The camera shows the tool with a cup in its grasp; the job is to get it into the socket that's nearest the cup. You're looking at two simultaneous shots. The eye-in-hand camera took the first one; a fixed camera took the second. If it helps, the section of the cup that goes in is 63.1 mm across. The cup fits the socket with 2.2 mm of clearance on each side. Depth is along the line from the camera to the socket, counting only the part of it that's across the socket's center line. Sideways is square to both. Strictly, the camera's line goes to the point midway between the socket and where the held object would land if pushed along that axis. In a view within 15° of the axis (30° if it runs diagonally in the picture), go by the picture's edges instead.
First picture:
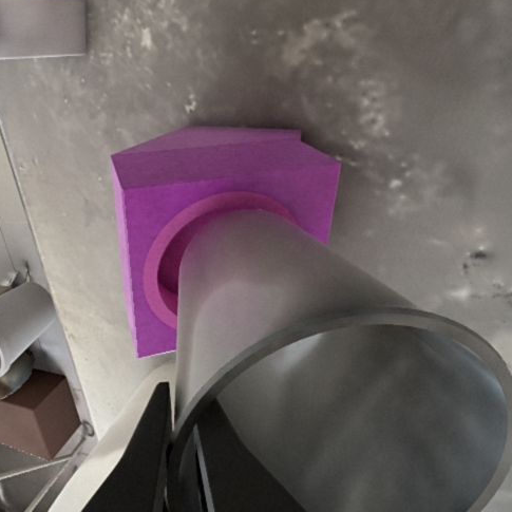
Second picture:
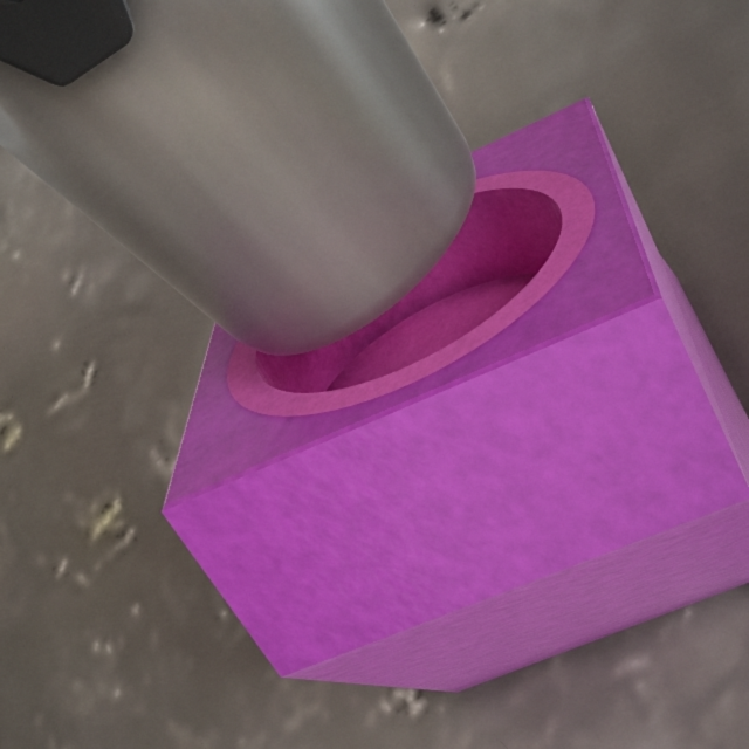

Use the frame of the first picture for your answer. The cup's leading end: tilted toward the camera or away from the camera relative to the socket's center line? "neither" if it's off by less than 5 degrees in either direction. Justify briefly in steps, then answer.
Leading end at (243, 268)
50 mm back along its center line: (278, 336)
If it were straight, that would be at (301, 348)
The difference has a component of 19.2 px toward the camera
At about 1.93 px/mm, that's 19.2 / 1.93 = 9.9 mm
Its back end leans asin(9.9 / 50) = 11° that way, so its leading end points away from the camera
=> Away
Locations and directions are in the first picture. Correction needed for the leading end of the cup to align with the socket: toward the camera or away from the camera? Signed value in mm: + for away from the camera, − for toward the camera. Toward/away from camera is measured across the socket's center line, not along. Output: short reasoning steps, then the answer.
The first picture: leading end at (243, 268), socket at (226, 269)
The second picture: leading end at (356, 247), socket at (404, 284)
Let g be the gap along the axis, d the offset away from the first picture's camera, and s the offset to the right in the first picture
s ≈ 7.0 mm
In the first picture it looks 4.0 mm out along the axis: 0.65 g + 0.76 d - 0.02 s = 4.0
In the second picture it looks 11.2 mm out along the axis: 0.92 g + 0.12 d + 0.37 s = 11.2
Solving: g = 9.7 mm, d = -2.9 mm
=> 2.9
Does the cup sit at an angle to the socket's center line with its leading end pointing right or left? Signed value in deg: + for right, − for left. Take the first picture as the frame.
5
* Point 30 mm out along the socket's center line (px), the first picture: (251, 309)
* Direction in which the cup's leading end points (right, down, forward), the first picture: [-0.09, -0.31, 0.95]
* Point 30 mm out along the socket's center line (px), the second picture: (332, 156)
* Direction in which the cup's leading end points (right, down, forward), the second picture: [0.57, 0.62, 0.54]
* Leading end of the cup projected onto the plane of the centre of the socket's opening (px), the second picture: (378, 286)
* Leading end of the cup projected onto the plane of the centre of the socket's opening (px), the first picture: (235, 257)
